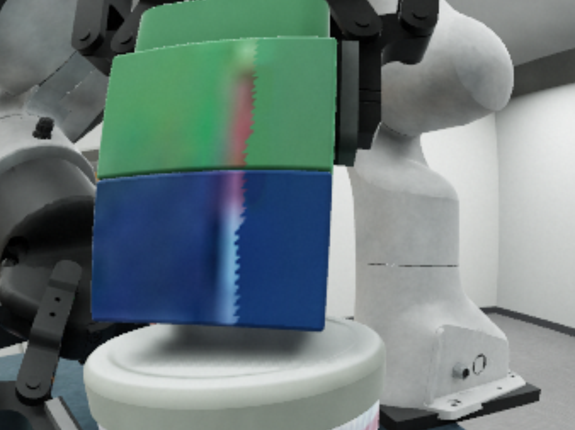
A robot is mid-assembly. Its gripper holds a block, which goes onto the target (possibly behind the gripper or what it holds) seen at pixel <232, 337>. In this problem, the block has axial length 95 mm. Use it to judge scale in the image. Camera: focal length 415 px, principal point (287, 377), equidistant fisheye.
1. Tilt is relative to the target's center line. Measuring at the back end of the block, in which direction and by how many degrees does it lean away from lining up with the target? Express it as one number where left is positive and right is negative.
-6°
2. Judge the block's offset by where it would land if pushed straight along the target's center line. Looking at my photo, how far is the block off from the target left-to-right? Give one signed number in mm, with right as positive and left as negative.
-1.1 mm
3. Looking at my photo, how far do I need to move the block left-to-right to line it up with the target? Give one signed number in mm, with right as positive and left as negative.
+1.1 mm
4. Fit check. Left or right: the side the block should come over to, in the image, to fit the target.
Right
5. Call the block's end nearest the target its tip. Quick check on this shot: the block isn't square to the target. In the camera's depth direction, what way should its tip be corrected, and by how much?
Away from the camera, 5°
